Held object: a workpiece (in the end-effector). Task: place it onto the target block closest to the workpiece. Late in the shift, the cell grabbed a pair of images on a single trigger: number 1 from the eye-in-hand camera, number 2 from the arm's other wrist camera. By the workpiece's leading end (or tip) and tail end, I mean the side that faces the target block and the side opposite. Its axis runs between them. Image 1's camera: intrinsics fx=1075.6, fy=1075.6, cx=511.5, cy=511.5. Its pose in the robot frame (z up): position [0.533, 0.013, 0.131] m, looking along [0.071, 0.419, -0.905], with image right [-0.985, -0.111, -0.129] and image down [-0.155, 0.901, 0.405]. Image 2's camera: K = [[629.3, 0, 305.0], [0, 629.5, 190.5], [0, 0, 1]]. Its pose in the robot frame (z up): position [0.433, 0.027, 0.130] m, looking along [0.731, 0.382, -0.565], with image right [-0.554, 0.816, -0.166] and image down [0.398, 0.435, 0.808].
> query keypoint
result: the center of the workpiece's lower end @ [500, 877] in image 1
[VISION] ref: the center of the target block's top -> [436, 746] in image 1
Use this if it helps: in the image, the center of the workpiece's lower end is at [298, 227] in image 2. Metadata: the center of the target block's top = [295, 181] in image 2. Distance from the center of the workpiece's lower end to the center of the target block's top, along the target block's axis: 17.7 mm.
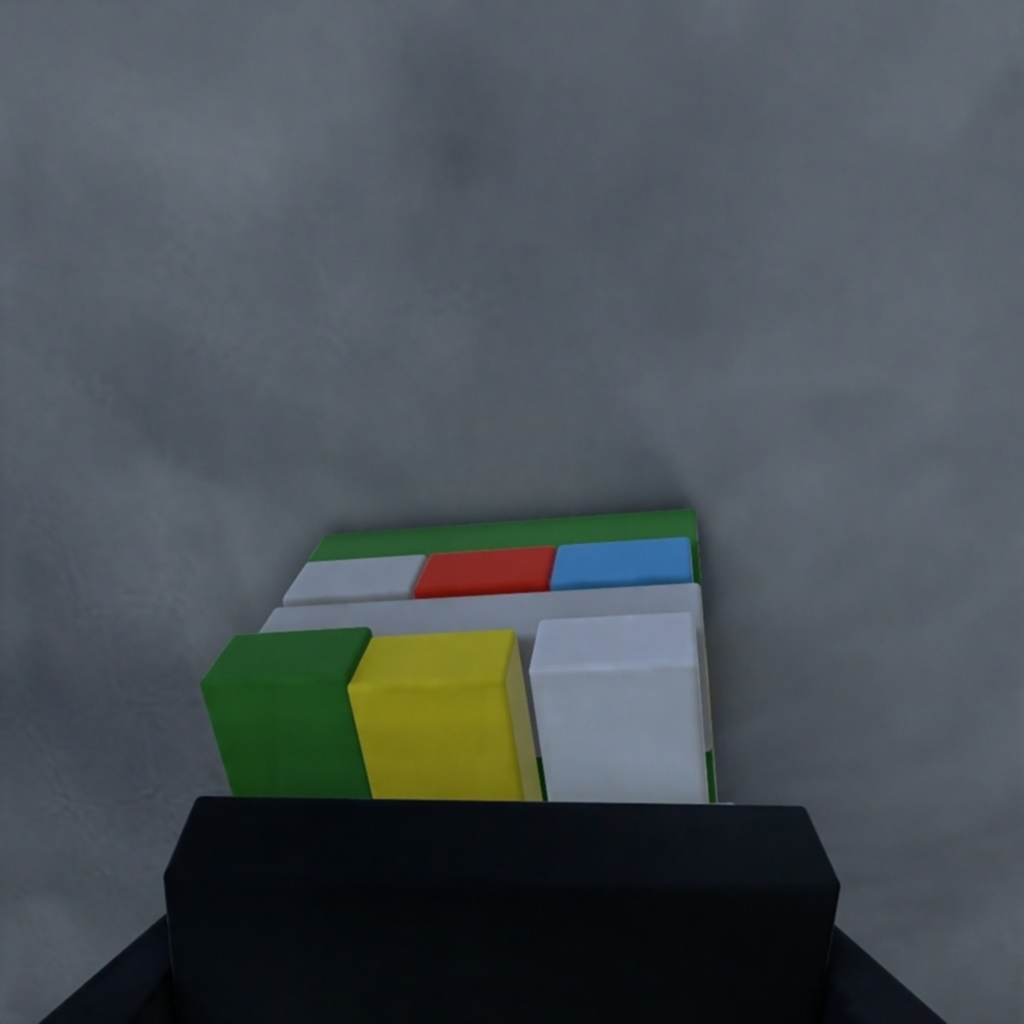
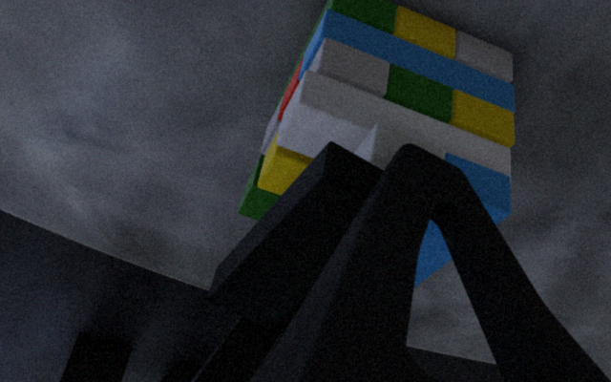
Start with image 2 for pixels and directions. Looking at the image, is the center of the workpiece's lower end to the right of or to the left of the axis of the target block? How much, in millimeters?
3 mm right

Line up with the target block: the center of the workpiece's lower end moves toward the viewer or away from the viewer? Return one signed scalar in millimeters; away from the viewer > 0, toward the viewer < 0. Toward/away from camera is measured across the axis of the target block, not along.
9

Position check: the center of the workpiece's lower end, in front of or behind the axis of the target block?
In front
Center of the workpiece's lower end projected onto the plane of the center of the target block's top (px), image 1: [525, 752]
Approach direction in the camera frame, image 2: [0.17, -0.81, 0.57]

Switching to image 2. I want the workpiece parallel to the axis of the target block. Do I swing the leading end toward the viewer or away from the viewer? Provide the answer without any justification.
Toward
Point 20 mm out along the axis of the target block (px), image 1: [391, 887]
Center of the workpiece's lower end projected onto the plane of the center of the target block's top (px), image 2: [311, 163]
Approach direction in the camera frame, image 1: [0.13, -0.41, 0.91]
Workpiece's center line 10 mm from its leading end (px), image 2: [291, 264]
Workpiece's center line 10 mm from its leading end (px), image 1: [502, 963]
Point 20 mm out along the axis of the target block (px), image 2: [279, 252]

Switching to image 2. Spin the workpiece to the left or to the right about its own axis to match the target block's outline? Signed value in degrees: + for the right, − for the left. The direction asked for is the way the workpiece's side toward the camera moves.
-10

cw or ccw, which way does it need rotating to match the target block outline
ccw
